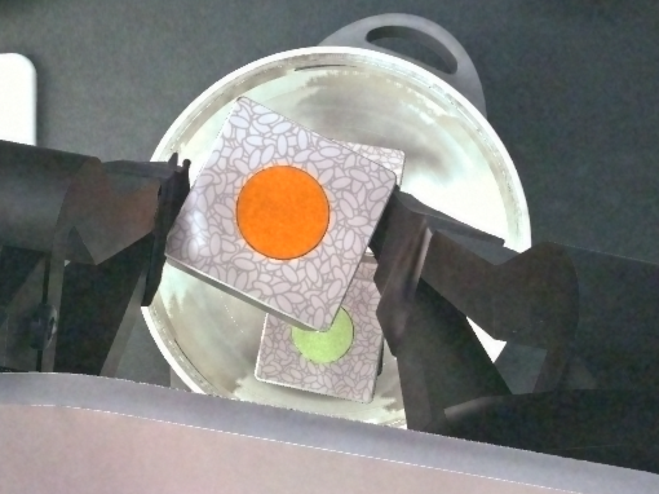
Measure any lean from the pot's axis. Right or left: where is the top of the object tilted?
right
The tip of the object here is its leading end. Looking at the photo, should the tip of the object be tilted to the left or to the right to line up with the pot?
To the right.
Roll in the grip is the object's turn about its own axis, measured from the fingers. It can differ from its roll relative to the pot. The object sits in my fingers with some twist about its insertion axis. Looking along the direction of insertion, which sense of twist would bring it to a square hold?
Counterclockwise
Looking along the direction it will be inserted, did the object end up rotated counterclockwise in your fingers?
No
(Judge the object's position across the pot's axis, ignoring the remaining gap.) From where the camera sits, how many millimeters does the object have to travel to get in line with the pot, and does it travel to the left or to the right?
10.8 mm, to the right
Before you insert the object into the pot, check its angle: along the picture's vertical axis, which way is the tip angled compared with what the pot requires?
Down
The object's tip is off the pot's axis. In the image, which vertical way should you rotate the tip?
Up
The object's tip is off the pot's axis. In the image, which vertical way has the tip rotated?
Down
